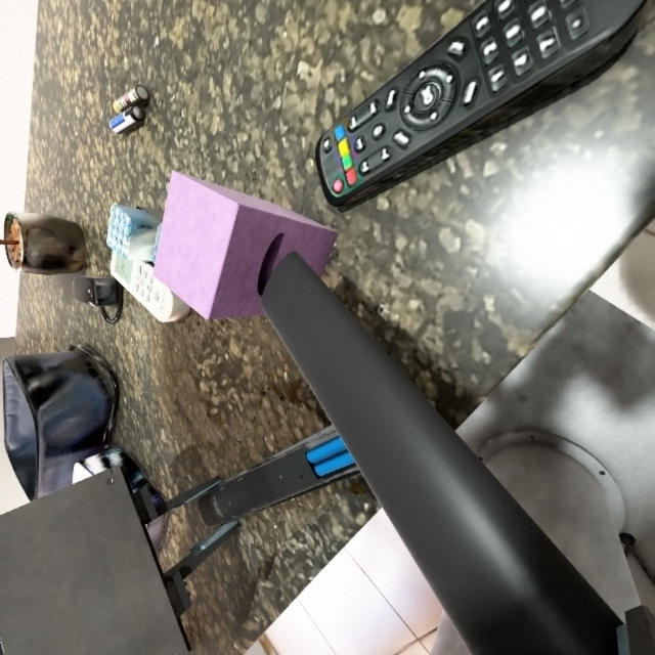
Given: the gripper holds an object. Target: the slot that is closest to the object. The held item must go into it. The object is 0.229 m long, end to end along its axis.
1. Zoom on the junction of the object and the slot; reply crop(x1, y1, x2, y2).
crop(120, 170, 500, 550)
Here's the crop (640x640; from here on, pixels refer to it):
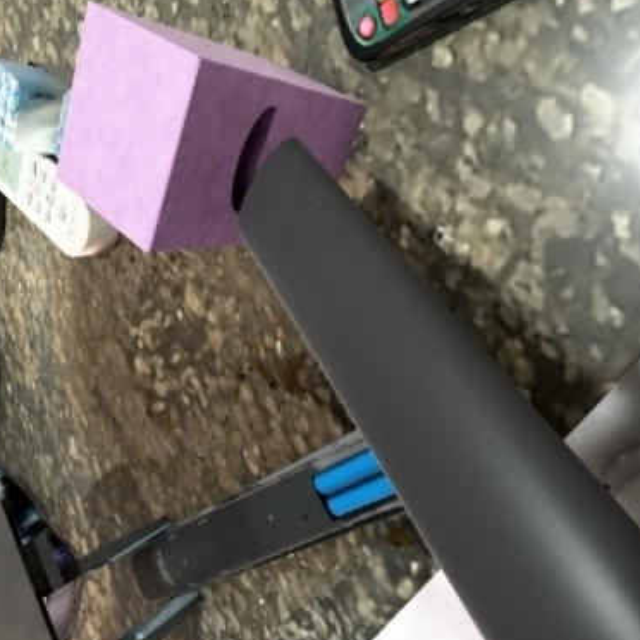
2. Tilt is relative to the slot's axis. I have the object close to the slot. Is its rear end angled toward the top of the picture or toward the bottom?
Bottom
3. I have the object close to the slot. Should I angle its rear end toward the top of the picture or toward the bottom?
Top
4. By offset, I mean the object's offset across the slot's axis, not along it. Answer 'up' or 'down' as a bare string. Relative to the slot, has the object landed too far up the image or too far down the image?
down
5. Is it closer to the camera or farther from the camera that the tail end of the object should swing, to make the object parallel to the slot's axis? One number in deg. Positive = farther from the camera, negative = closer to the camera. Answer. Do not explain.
13
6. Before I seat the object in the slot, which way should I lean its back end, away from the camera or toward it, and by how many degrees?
Away from the camera, by 13 degrees.
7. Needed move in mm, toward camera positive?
-7 mm
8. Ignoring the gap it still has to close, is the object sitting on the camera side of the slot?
Yes
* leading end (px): [260, 188]
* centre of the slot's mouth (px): [248, 161]
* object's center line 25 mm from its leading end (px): [294, 237]
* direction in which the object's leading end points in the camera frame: [-0.48, -0.64, 0.60]
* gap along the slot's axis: 16 mm
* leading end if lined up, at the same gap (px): [280, 181]
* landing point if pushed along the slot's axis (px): [227, 167]
